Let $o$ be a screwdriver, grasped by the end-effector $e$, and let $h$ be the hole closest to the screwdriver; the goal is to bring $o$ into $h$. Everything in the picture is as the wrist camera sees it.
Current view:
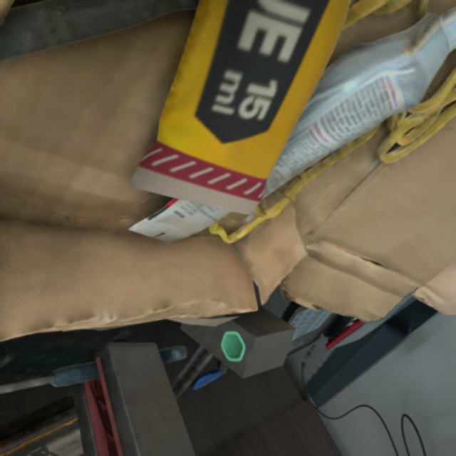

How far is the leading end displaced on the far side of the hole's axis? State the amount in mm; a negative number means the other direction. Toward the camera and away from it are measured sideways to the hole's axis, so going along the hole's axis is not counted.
-4.7
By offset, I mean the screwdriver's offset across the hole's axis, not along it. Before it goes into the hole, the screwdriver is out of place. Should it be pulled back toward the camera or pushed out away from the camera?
Pushed out
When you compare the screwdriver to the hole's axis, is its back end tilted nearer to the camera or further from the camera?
nearer
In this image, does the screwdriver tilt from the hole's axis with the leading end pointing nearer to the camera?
no
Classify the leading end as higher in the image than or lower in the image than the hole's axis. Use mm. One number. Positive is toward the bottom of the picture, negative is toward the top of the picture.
-2.0
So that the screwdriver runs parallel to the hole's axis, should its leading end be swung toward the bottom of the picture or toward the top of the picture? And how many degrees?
0°
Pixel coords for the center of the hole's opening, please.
[232, 346]
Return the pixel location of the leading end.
[184, 351]
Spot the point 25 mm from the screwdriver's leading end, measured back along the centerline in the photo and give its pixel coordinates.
[131, 362]
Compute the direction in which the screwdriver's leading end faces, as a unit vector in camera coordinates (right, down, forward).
[0.58, 0.10, 0.81]
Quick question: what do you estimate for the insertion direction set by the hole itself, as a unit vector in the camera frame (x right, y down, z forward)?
[0.66, 0.06, 0.75]
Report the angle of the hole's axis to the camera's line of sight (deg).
42°
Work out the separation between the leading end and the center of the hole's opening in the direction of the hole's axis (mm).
31.6 mm
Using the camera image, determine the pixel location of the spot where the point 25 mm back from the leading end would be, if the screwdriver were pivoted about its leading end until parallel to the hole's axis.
[126, 364]
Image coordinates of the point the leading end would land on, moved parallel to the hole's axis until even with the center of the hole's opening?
[240, 339]
